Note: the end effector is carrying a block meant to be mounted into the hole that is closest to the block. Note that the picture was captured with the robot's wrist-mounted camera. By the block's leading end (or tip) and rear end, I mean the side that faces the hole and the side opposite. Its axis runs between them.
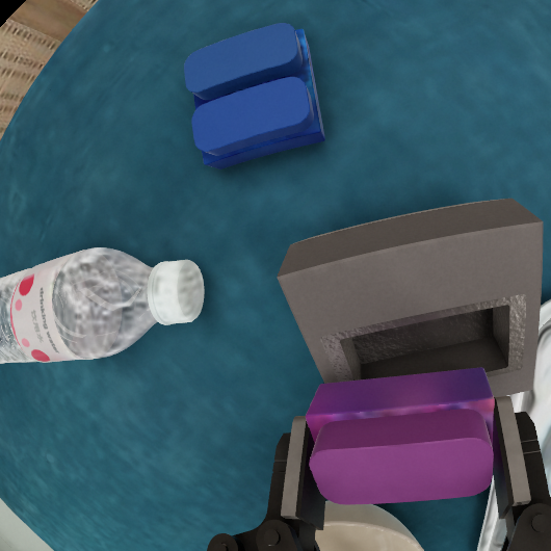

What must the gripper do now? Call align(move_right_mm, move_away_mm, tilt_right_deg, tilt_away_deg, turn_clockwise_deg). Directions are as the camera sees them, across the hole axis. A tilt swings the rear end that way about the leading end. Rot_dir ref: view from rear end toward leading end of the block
align(13.9, -12.9, 4, 15, -4)
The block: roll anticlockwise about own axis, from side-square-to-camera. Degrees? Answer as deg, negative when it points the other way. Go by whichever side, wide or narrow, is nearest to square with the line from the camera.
+7.3
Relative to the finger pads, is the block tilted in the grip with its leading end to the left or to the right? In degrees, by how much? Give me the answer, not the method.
Left, 0.7 deg
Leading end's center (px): (404, 409)
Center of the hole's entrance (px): (431, 354)
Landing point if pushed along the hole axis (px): (401, 384)
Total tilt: 15.7 deg
